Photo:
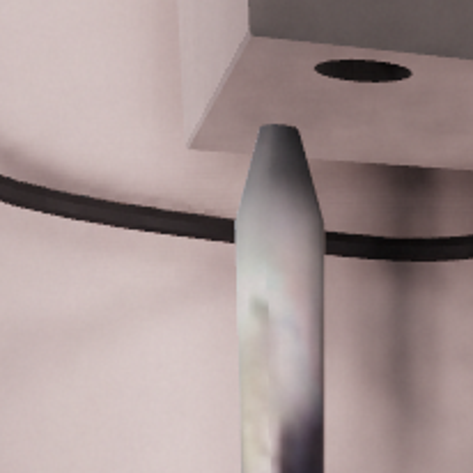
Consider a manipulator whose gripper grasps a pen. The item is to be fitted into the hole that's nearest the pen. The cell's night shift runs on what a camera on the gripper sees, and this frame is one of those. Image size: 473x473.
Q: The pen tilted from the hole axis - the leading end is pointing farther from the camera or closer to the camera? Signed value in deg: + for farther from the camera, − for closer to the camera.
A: 6
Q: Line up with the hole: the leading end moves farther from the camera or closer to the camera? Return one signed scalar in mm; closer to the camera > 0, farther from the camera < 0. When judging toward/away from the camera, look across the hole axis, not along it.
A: -0.2
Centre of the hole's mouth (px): (363, 71)
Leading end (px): (279, 128)
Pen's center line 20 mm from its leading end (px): (281, 311)
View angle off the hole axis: 74°
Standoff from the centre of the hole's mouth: 5.8 mm
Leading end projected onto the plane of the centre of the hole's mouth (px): (278, 70)
